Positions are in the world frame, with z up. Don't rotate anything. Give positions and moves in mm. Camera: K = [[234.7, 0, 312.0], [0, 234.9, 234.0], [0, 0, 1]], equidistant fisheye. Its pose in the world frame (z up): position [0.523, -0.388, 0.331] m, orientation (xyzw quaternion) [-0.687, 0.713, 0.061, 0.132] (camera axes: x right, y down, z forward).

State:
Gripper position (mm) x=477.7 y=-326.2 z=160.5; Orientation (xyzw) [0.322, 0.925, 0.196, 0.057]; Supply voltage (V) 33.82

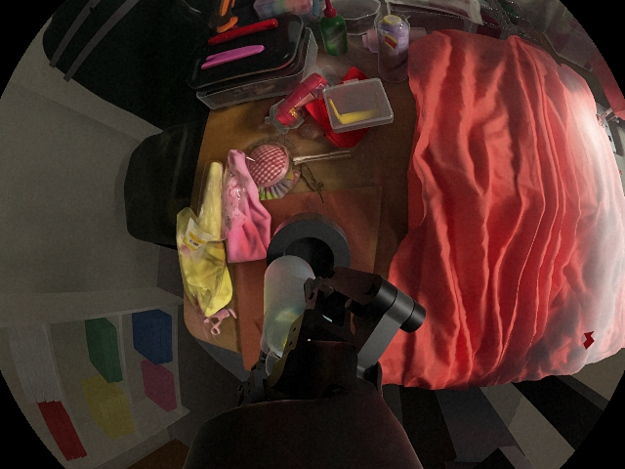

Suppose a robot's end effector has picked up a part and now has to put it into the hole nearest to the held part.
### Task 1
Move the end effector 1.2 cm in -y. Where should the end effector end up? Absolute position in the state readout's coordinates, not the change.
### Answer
x=477.7 y=-338.2 z=160.5
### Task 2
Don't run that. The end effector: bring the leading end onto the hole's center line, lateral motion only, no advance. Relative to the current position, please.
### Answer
x=12.0 y=-22.5 z=-1.4
